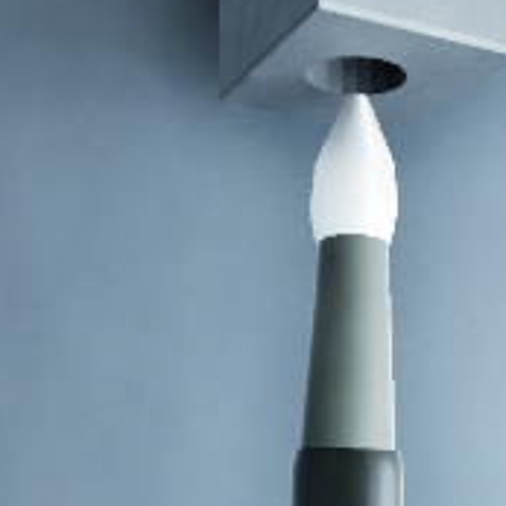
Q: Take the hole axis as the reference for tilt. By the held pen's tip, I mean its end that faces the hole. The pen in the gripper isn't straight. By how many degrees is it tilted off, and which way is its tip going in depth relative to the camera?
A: 3.7°, tip away from the camera
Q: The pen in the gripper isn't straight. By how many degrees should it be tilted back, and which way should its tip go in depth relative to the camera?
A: 3.7°, tip toward the camera
